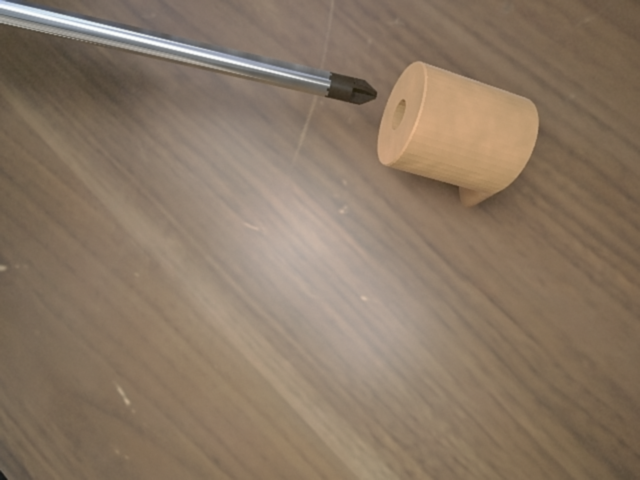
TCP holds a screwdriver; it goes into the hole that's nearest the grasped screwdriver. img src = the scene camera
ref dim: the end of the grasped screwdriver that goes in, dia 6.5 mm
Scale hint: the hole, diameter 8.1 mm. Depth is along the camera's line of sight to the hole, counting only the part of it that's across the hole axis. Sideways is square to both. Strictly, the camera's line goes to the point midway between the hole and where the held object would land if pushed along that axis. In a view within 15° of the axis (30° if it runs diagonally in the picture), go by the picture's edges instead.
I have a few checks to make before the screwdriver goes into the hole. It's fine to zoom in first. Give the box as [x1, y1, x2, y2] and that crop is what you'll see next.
[290, 0, 440, 150]
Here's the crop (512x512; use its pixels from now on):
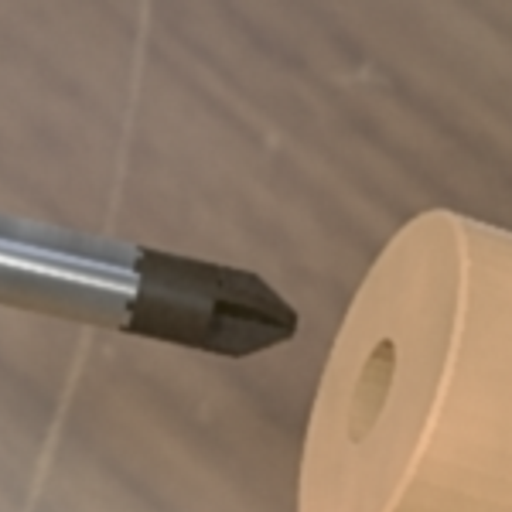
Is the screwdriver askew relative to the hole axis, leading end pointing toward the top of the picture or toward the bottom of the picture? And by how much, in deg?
4 degrees up
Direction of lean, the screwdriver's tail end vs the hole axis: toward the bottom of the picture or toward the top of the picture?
Down
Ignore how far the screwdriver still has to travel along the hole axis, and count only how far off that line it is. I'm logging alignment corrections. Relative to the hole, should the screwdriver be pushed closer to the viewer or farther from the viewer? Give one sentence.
It should be pushed closer to the viewer.
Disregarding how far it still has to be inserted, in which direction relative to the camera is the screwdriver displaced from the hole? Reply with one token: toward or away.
away
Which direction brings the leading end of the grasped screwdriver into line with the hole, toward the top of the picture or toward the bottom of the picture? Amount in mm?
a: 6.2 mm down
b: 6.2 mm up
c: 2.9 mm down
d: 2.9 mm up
c
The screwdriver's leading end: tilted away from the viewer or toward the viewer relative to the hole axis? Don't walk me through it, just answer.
Toward
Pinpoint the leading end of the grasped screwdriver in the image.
(294,326)
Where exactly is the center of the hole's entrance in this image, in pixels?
(370,391)
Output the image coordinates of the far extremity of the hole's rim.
(355,386)
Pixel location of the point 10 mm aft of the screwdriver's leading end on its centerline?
(173,299)
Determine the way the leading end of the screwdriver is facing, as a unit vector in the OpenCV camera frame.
[0.98, 0.18, 0.11]
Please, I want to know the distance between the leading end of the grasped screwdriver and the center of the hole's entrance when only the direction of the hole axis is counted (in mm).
6.0
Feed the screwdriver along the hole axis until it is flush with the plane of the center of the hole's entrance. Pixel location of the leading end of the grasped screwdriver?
(362,348)
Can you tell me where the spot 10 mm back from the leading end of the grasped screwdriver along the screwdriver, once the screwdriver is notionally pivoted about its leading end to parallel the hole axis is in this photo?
(177,290)
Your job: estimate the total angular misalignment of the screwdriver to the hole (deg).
7
